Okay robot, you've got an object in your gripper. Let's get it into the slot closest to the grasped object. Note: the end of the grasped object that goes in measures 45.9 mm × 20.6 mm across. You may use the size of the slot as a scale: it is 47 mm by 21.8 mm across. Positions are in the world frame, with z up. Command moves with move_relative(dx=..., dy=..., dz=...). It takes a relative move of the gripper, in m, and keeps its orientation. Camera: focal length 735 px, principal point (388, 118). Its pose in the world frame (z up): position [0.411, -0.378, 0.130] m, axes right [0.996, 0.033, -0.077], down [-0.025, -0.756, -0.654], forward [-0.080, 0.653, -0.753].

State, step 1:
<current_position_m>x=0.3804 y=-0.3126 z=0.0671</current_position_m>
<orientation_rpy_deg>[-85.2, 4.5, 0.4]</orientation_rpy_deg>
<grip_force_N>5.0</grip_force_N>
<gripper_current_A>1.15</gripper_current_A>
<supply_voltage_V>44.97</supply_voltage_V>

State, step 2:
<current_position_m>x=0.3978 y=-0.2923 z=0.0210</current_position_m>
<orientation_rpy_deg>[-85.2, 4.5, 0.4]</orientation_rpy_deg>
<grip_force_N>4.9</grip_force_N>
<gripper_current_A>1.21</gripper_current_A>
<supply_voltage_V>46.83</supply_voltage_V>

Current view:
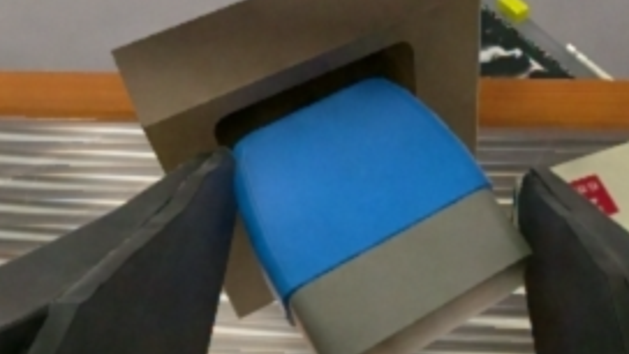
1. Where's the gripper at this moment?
x=0.3978 y=-0.2923 z=0.0210
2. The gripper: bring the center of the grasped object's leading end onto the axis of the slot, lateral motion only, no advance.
move_relative(dx=0.0033, dy=0.0019, dz=0.0007)
